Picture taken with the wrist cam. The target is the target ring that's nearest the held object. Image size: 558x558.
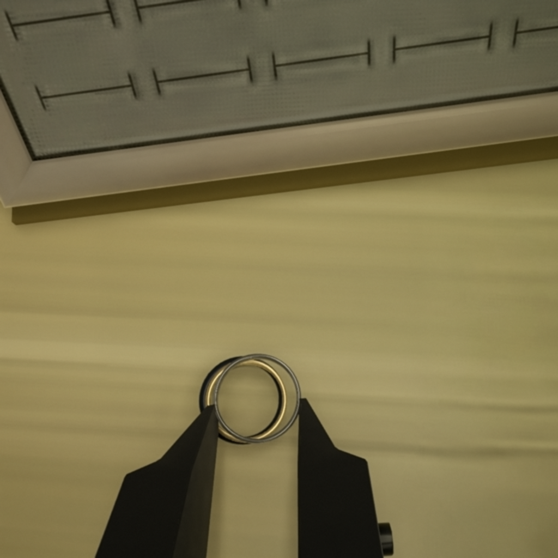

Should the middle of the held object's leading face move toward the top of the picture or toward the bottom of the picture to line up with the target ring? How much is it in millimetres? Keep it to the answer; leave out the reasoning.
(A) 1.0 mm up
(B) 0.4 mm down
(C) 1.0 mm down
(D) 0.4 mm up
A
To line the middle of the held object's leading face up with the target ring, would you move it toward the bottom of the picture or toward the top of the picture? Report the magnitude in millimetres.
up, 1.0 mm
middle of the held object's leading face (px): [257, 398]
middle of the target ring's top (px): [245, 399]
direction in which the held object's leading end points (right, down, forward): [0.07, 0.31, 0.95]
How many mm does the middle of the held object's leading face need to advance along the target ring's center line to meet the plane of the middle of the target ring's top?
Hard to tell when looking along the axis: about 9 to 26 mm. A side view would help.
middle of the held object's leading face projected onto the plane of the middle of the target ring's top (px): [262, 403]
